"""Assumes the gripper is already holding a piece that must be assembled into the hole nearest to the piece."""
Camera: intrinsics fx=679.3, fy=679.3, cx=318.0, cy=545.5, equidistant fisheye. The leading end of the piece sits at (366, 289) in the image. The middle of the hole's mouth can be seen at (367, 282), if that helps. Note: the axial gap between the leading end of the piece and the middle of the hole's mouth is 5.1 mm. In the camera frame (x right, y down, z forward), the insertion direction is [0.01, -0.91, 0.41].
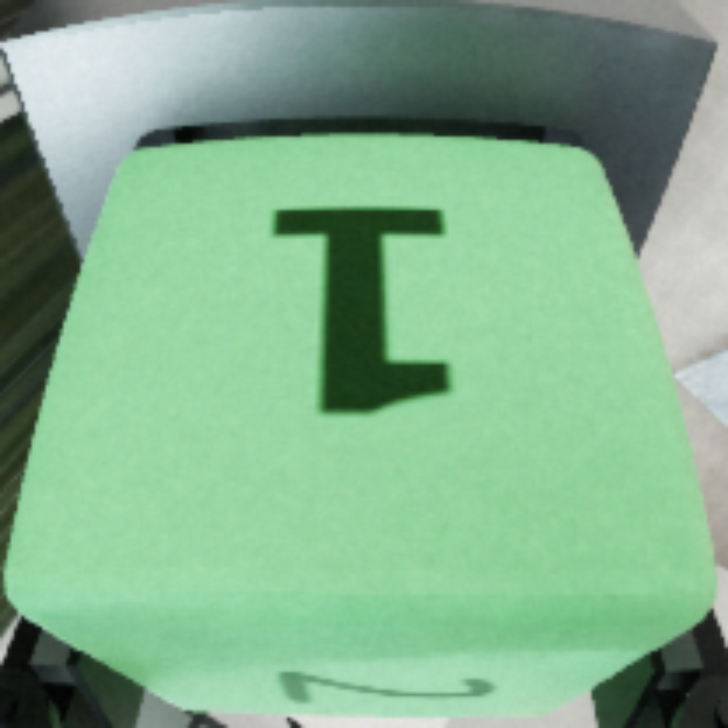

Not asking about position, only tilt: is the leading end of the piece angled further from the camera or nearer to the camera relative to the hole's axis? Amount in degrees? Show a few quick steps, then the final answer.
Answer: Leading end at (366, 289)
50 mm back along its center line: (368, 545)
If it were straight, that would be at (374, 539)
The difference has a component of 6.1 px further from the camera
At about 2.89 px/mm, that's 6.1 / 2.89 = 2.1 mm
Its tail end leans asin(2.1 / 50) = 2° that way, so its leading end points nearer to the camera
=> nearer, 2 degrees
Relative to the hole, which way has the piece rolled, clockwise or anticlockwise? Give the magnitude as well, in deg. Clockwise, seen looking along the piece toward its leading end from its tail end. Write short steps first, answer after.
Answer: Across its leading end, its midline runs from (171, 295) to (559, 296)
Matched to the hole, that would run from (171, 293) to (559, 298)
So it's rolled about 1° anticlockwise
=> anticlockwise, 1 degree
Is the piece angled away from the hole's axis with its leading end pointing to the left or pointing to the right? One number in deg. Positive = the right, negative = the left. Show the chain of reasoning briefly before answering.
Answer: Leading end at (366, 289)
50 mm back along its center line: (368, 545)
If it were straight, that would be at (374, 539)
The difference has a component of 6.5 px to the left
At about 6.95 px/mm, that's 6.5 / 6.95 = 0.9 mm
Its tail end leans asin(0.9 / 50) = 1° that way, so its leading end points to the right
=> 1
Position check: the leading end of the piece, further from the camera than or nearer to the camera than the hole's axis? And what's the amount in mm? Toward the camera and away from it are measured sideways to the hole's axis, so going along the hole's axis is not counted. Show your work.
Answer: Leading end at (366, 289), hole at (367, 282)
Gap along the axis ≈ 5.1 mm
Pushed straight in, it lands at (365, 270)
Its miss has a component of 11.9 px nearer to the camera
Scale that way ≈ 3.79 px/mm
Offset = 11.9 / 3.79 = 3.1 mm
=> nearer, 3.1 mm
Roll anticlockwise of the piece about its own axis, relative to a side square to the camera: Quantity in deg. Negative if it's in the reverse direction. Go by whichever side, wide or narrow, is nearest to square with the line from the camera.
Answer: -1
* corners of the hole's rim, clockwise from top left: (128, 132), (606, 134), (522, 397), (204, 398)
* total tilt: 3 degrees
